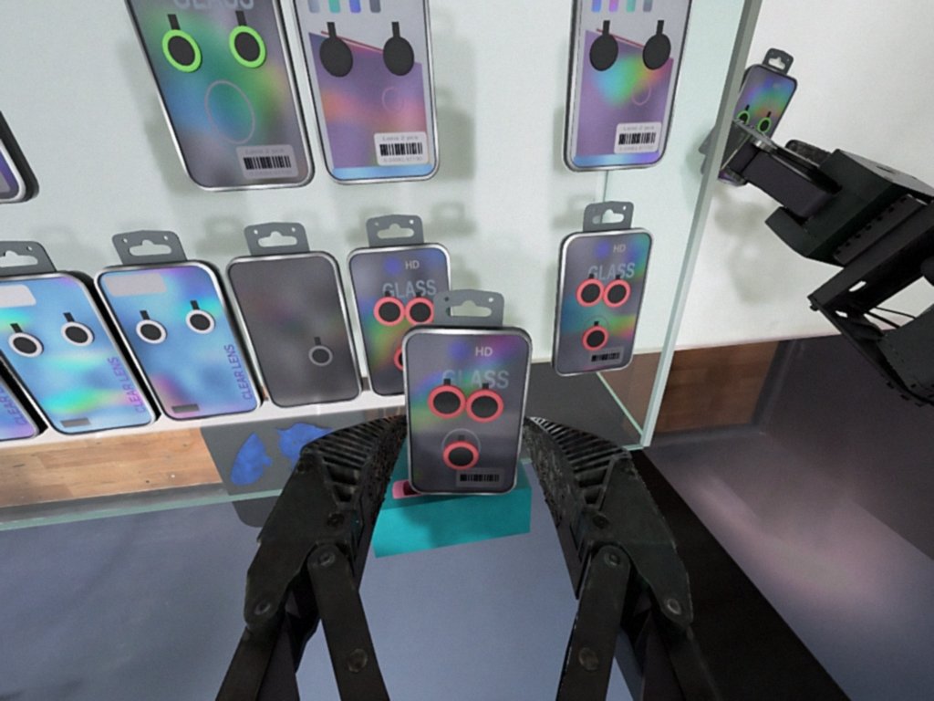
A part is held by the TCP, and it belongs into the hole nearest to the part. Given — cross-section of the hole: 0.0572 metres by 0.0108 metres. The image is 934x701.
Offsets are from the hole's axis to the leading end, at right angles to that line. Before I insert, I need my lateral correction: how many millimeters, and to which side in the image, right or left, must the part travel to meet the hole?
4.0 mm, left
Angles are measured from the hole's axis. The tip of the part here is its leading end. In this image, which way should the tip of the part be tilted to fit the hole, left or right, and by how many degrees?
Right, 4.5 degrees
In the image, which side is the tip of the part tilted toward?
Left
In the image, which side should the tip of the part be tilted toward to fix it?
Right
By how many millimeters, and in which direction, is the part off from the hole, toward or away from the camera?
11.1 mm toward the camera
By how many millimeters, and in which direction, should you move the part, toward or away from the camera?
11.1 mm away from the camera
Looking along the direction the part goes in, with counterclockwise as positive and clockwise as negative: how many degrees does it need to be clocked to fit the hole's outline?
7.3°
